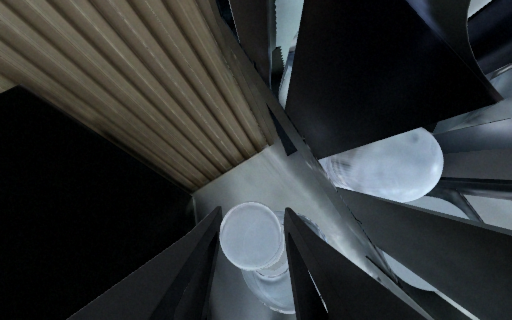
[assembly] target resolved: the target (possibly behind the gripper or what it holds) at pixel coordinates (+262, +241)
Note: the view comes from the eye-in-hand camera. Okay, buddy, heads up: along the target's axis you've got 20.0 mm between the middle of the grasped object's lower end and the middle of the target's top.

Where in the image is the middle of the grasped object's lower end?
(252, 235)
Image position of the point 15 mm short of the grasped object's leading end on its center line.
(252, 232)
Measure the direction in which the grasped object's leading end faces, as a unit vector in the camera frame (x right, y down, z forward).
[-0.04, 0.50, 0.86]
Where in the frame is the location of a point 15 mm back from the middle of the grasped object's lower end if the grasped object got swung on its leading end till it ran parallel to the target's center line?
(243, 229)
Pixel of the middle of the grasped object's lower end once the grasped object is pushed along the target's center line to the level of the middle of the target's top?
(262, 241)
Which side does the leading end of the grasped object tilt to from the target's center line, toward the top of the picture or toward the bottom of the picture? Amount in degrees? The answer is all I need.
9° up
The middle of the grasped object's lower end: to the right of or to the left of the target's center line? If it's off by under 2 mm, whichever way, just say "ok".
ok
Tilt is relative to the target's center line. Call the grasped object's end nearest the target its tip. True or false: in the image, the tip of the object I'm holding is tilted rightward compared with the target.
False
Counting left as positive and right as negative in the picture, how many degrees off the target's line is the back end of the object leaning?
-24°
